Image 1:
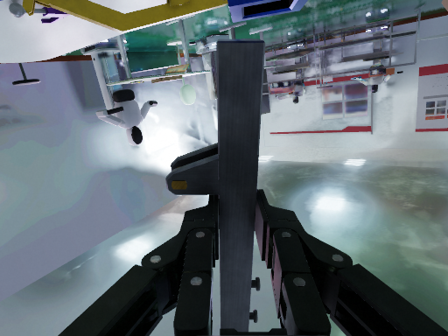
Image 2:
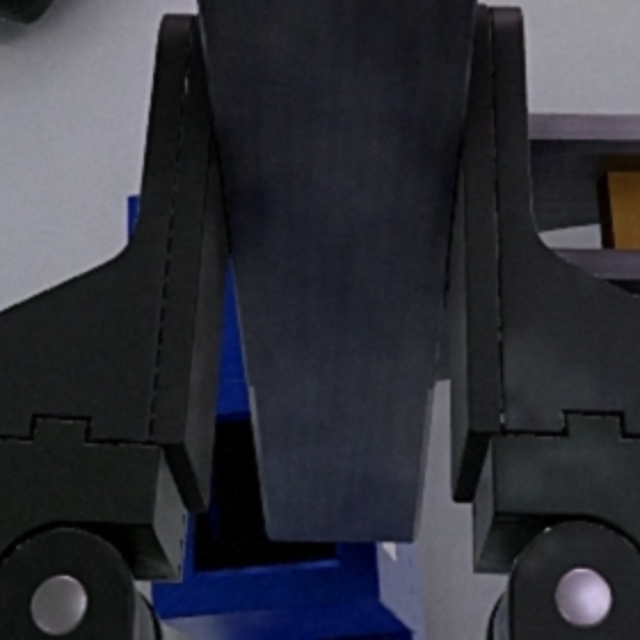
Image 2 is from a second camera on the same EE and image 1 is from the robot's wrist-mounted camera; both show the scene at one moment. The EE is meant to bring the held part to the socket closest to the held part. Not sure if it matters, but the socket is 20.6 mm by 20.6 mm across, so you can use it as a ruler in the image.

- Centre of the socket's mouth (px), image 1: (268, 8)
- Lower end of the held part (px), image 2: (343, 469)
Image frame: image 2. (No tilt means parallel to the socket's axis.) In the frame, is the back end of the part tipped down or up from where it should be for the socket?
up
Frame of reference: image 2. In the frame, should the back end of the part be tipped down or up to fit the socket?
down
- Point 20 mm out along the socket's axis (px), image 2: (230, 461)
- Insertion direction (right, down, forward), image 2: [0.16, 0.47, 0.87]
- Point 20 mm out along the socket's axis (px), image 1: (272, 59)
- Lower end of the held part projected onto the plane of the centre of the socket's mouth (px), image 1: (236, 14)
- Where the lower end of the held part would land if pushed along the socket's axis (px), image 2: (353, 482)
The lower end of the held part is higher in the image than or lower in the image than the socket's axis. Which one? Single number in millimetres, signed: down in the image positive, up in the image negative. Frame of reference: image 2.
-0.5
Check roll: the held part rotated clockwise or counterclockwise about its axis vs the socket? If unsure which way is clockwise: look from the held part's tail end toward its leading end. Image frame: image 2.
Clockwise
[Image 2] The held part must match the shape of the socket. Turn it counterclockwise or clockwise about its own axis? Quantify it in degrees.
4° counterclockwise
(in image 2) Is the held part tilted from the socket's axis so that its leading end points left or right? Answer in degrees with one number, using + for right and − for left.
-8
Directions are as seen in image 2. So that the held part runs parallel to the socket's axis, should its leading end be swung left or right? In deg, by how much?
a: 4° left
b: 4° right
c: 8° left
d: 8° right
d
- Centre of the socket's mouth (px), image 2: (260, 489)
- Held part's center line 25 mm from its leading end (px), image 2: (343, 394)
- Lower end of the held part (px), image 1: (239, 39)
